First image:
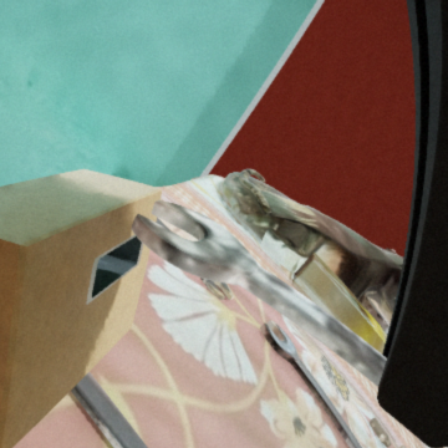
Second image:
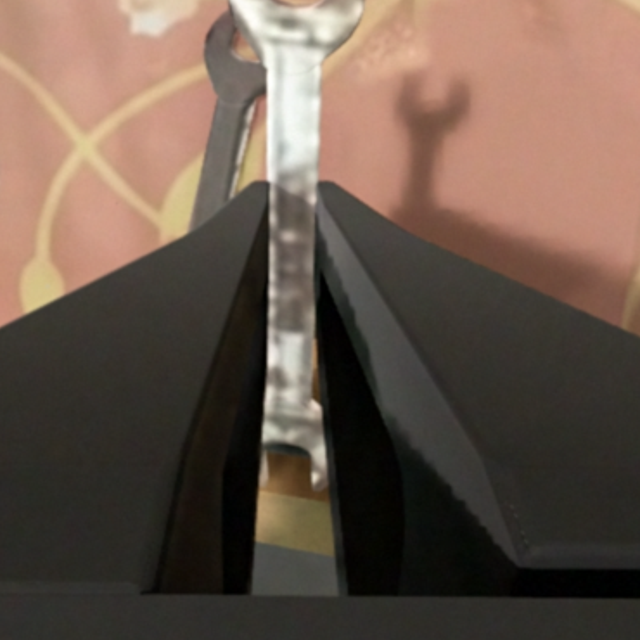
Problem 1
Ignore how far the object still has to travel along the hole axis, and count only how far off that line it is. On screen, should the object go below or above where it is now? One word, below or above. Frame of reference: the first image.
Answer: below
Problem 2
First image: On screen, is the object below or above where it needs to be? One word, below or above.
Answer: above
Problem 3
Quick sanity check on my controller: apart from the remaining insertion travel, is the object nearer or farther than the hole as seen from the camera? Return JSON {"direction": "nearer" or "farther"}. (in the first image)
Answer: {"direction": "nearer"}
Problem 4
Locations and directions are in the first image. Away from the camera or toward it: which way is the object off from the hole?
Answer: toward
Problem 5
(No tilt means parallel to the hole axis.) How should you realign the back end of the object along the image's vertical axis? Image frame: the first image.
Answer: Tilt it up
